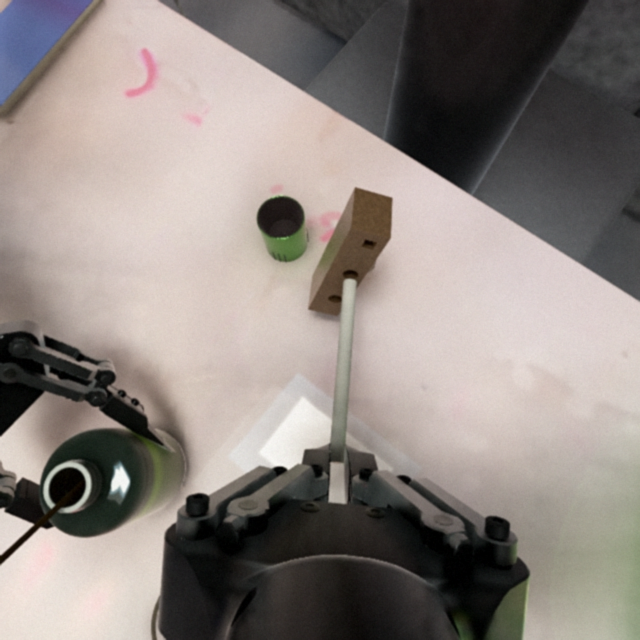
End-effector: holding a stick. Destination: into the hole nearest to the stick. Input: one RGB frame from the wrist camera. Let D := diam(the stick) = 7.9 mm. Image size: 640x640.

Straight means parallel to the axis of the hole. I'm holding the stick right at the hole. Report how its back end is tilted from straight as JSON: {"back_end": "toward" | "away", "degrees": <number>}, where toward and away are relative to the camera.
{"back_end": "away", "degrees": 5}
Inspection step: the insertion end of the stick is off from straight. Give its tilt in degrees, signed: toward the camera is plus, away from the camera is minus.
5°
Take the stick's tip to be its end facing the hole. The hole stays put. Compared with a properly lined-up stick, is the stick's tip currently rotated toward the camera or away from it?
The tip is rotated 5° toward the camera.
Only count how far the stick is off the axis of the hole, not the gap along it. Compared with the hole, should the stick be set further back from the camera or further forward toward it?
Further back
